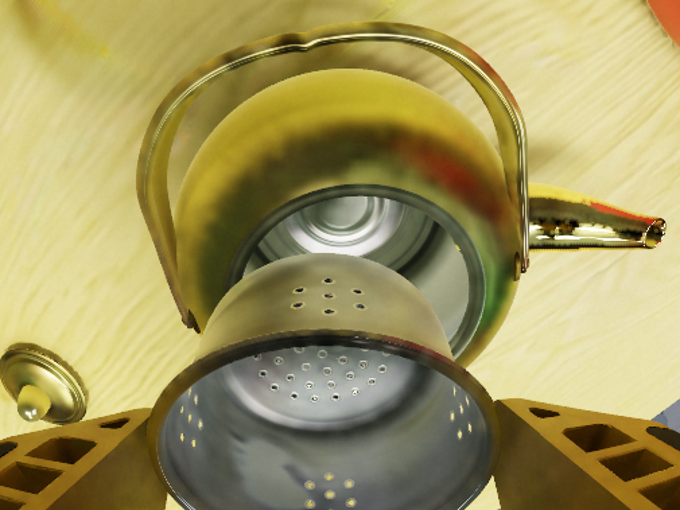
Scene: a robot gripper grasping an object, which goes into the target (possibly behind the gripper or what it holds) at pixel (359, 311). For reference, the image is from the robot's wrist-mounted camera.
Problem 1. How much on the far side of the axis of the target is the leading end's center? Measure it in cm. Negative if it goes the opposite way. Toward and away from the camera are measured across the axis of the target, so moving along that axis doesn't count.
0.3

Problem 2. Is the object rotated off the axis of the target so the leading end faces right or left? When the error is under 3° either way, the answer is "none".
none

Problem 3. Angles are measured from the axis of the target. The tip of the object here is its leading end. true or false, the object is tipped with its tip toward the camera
false

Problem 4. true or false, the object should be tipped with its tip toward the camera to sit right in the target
true

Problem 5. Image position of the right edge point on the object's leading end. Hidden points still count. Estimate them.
[430, 342]

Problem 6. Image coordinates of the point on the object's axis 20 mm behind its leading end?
[325, 403]

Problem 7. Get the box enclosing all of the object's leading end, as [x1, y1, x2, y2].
[216, 254, 430, 426]

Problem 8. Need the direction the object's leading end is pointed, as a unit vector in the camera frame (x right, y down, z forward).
[-0.05, -0.48, 0.88]

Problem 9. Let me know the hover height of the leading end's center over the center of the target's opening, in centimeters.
1.4

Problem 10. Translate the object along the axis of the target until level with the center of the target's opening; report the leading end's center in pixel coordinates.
[322, 323]

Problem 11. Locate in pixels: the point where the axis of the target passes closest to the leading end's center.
[363, 340]

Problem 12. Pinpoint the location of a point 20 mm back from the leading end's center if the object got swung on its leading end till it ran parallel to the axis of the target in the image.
[325, 406]
